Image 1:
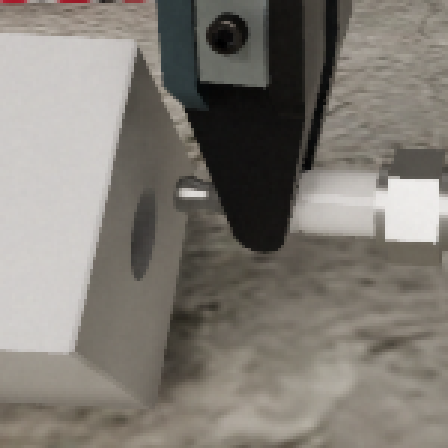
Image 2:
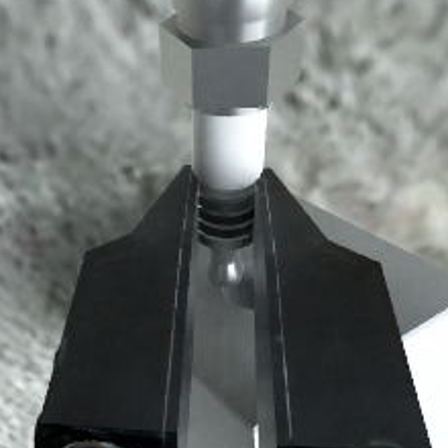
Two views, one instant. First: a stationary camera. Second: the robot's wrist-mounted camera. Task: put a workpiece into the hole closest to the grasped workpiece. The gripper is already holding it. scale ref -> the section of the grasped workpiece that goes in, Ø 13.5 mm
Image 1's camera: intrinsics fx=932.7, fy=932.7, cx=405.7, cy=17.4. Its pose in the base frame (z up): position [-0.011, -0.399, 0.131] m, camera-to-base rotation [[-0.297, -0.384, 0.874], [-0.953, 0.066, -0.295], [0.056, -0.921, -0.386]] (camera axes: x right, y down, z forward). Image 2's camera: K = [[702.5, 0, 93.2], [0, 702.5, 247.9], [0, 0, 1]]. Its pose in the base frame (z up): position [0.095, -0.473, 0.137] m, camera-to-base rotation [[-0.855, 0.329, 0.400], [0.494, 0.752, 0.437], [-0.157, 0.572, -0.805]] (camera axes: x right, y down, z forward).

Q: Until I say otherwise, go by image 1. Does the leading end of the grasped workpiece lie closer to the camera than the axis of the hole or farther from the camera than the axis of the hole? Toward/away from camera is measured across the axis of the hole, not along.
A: Farther

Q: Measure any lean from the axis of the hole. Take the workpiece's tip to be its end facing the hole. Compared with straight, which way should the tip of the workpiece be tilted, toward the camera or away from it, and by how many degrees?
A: Toward the camera, 9°

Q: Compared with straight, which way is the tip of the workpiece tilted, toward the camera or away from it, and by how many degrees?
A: Away from the camera, 9°
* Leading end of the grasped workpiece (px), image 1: (180, 194)
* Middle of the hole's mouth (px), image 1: (144, 232)
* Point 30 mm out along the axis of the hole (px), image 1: (329, 242)
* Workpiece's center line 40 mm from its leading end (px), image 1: (418, 206)
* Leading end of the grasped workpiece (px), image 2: (224, 276)
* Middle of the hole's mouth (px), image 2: (265, 282)
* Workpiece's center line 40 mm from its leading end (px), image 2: (230, 50)
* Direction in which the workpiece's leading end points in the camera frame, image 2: [0.10, 0.77, 0.63]
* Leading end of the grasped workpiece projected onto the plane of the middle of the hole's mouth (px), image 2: (227, 296)
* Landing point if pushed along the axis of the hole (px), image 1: (154, 193)

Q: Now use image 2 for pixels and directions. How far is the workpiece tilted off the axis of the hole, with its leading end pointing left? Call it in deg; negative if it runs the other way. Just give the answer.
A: 7

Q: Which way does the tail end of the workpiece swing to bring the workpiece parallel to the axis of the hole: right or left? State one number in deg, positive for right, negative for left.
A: -7
